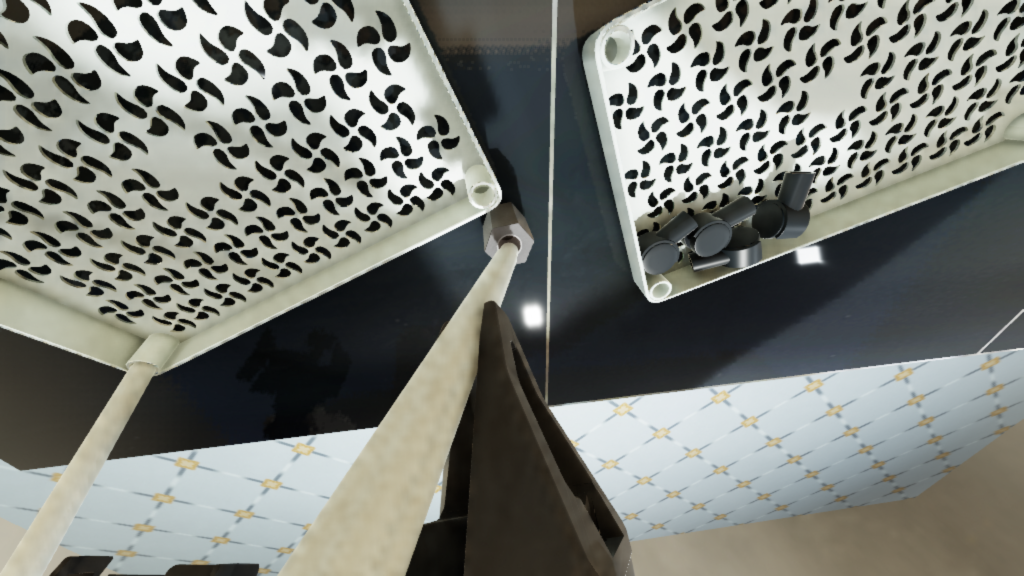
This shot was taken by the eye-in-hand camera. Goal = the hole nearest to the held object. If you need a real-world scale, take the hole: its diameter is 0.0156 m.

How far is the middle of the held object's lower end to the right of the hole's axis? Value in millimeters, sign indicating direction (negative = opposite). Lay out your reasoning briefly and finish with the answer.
Leading end at (509, 251), hole at (509, 246)
Gap along the axis ≈ 4.1 mm
Pushed straight in, it lands at (508, 248)
Its miss has a component of 1.5 px to the left
Scale that way ≈ 1.44 px/mm
Offset = 1.5 / 1.44 = 1.0 mm
Answer: -1.0
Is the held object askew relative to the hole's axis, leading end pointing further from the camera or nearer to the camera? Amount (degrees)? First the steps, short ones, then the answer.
Leading end at (509, 251)
50 mm back along its center line: (497, 274)
If it were straight, that would be at (518, 290)
The difference has a component of 18.8 px nearer to the camera
At about 1.58 px/mm, that's 18.8 / 1.58 = 11.9 mm
Its tail end leans asin(11.9 / 50) = 14° that way, so its leading end points further from the camera
Answer: Further, 14°
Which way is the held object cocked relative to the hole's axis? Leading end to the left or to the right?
Right
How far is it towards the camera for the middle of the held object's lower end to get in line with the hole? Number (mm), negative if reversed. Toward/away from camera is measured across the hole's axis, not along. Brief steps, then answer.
Leading end at (509, 251), hole at (509, 246)
Gap along the axis ≈ 4.1 mm
Pushed straight in, it lands at (508, 248)
Its miss has a component of 2.5 px further from the camera
Scale that way ≈ 1.32 px/mm
Offset = 2.5 / 1.32 = 1.9 mm
Answer: 1.9
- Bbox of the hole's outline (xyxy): [498, 235, 520, 256]
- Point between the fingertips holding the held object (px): (475, 318)
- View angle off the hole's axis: 25°
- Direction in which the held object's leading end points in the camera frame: [0.11, -0.35, 0.93]
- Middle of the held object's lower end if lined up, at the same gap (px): (510, 248)
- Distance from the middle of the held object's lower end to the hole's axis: 2.2 mm
